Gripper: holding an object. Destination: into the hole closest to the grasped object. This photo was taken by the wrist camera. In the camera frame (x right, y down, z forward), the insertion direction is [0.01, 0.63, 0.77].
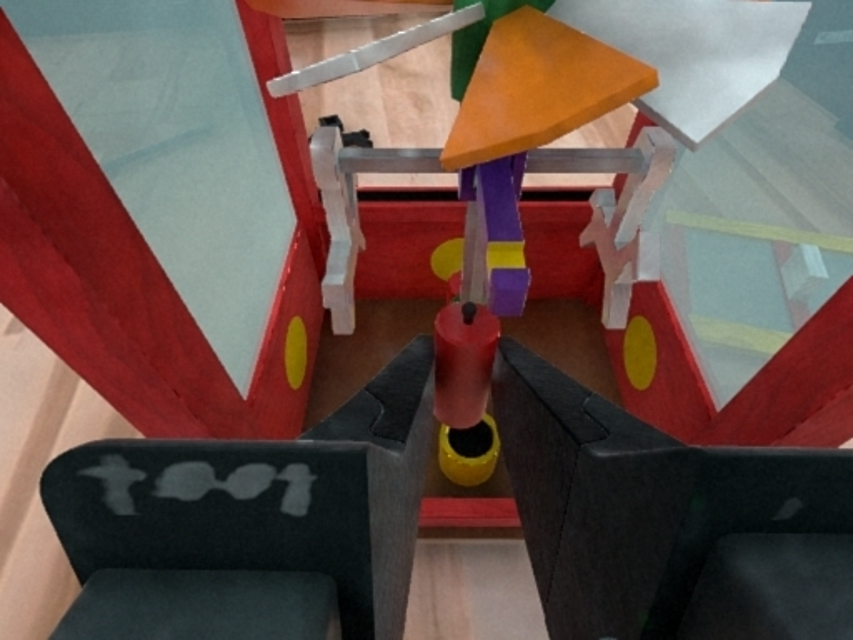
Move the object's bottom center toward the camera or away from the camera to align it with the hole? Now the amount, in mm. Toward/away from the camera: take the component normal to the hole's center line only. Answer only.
Away, 8 mm
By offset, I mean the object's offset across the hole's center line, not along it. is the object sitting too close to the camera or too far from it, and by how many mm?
too close to the camera, 8 mm
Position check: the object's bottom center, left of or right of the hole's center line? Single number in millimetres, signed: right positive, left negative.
-4
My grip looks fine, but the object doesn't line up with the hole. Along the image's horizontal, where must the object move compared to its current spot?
To the right of it.
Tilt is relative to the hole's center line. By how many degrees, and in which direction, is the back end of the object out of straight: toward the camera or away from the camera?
6°, away from the camera
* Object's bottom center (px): (458, 406)
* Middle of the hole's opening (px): (470, 435)
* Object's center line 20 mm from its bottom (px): (464, 357)
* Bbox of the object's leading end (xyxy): [431, 385, 484, 430]
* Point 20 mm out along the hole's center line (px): (474, 405)
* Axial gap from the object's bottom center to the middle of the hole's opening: 32 mm
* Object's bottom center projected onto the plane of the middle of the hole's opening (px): (454, 457)
